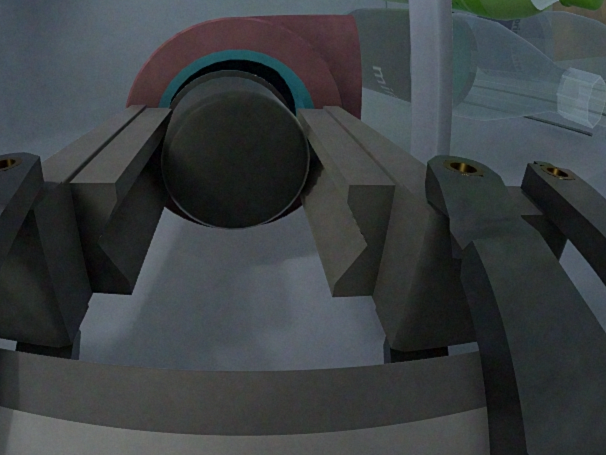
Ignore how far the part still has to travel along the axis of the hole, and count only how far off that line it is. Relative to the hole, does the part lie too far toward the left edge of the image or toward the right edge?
It lies too far toward the left edge.
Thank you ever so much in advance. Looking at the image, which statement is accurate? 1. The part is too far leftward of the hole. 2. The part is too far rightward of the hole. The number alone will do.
1
